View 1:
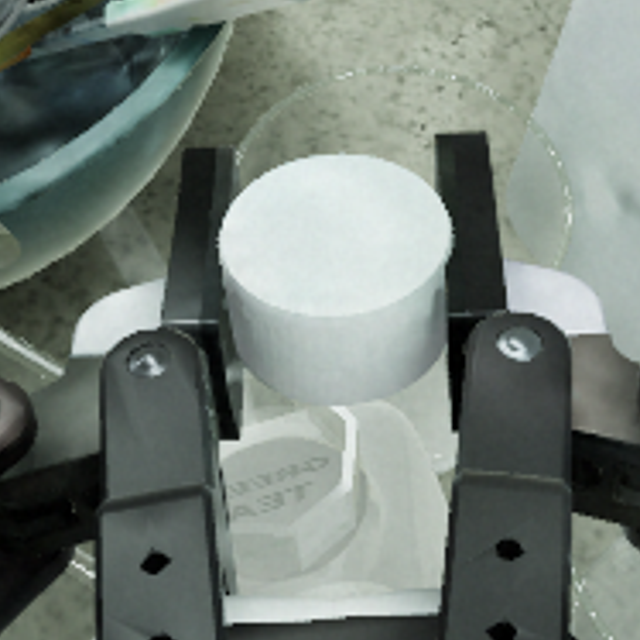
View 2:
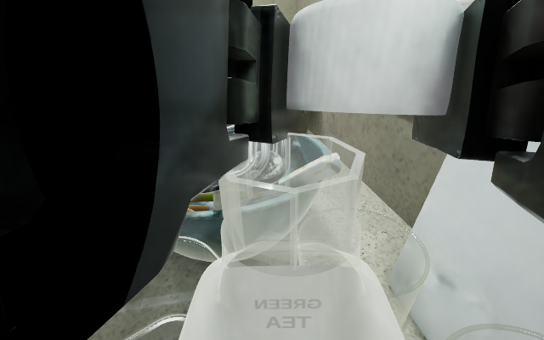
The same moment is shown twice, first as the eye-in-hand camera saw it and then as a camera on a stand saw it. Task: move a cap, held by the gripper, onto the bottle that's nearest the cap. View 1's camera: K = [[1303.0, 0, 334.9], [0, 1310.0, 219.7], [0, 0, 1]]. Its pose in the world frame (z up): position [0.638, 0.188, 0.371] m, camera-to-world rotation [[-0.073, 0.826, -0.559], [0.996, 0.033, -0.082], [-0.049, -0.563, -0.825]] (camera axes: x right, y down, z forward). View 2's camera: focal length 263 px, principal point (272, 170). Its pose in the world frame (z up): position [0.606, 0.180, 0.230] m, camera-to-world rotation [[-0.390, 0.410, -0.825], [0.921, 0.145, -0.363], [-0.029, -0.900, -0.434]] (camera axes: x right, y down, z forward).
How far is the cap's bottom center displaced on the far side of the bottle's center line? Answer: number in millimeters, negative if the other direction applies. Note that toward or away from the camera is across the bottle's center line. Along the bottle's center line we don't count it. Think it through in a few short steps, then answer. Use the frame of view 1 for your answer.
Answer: View 1: bottom at (341, 317), bottle at (266, 448)
View 2: bottom at (359, 111), bottle at (290, 155)
Let g be the gap along the axis, d the offset away from view 1's camera, and s the offset to the right in view 1
s ≈ 12.5 mm
In view 1 it looks 14.7 mm out along the axis: 0.42 g + 0.9 d - 0.08 s = 14.7
In view 2 it looks 9.0 mm out along the axis: 0.92 g + 0.38 d - 0.05 s = 9.0
Solving: g = 4.0 mm, d = 15.6 mm
Final answer: +15.6
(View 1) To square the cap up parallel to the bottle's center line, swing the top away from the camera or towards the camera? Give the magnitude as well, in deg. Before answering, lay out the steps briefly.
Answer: Bottom at (341, 317)
10 mm back along its center line: (337, 266)
If it were straight, that would be at (337, 278)
The difference has a component of 13.1 px away from the camera
At about 6.54 px/mm, that's 13.1 / 6.54 = 2.0 mm
Its top leans asin(2.0 / 10) = 12° that way, so its bottom points towards the camera
Final answer: 12° towards
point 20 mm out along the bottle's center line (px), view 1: (250, 377)
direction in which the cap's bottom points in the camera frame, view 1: [0.05, 0.72, 0.69]
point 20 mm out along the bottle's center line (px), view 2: (290, 18)
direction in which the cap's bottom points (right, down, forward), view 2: [-0.03, 0.97, 0.25]
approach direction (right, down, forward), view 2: [0.03, 0.90, 0.43]
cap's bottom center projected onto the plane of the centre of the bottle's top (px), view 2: (357, 129)
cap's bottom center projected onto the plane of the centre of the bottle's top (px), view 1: (342, 332)
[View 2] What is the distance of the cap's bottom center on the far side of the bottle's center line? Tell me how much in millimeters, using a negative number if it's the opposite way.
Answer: +15.8
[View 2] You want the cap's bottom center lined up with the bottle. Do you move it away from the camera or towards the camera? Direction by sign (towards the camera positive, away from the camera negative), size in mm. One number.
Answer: +15.8
